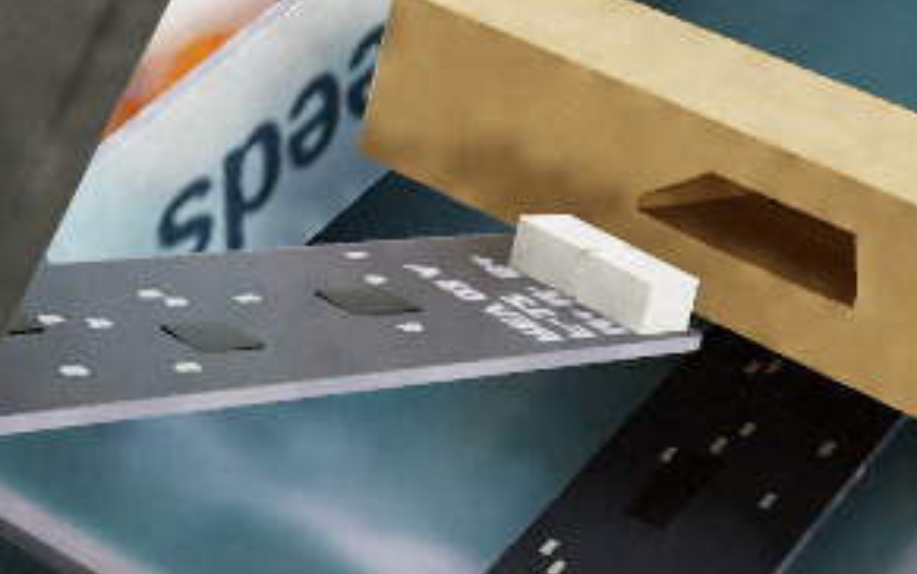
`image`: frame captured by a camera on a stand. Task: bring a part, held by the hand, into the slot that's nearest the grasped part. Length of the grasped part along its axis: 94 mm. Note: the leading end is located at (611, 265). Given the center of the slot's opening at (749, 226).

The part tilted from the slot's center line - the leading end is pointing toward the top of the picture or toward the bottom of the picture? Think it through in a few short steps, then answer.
Leading end at (611, 265)
50 mm back along its center line: (54, 310)
If it were straight, that would be at (95, 346)
The difference has a component of 42.3 px toward the top of the picture
At about 17.4 px/mm, that's 42.3 / 17.4 = 2.4 mm
Its tail end leans asin(2.4 / 50) = 3° that way, so its leading end points toward the bottom of the picture
Final answer: Down

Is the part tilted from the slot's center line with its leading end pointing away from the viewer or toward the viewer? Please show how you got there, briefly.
If it were straight, the part would be seen about 37° from end-on
It's seen about 41° from end-on
Its tail end leans 41 - 37 = 4° away from the viewer, so its leading end points toward the viewer
Final answer: Toward

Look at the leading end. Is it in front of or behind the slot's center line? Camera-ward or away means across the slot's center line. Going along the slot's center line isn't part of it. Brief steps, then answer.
Leading end at (611, 265), slot at (749, 226)
Gap along the axis ≈ 13.0 mm
Pushed straight in, it lands at (713, 249)
Its miss has a component of 38.9 px away from the viewer
Scale that way ≈ 10.96 px/mm
Offset = 38.9 / 10.96 = 3.5 mm
Final answer: Behind
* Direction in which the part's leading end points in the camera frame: [0.67, 0.06, 0.74]
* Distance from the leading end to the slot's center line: 3.8 mm
